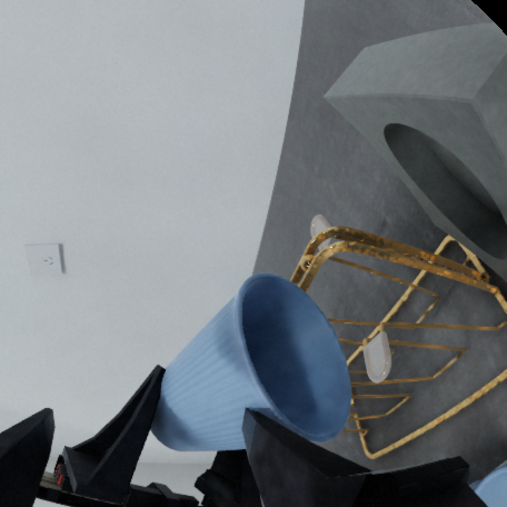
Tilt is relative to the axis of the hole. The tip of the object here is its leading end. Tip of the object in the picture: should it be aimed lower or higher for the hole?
higher
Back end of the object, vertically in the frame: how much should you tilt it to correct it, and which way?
11°, down
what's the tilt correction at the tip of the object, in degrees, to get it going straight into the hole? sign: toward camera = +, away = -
-12°
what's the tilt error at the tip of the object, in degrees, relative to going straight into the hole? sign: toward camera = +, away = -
+12°
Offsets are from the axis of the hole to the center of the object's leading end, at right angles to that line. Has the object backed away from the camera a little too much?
No
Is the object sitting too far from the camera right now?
No
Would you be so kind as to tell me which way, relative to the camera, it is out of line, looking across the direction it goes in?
Toward the camera
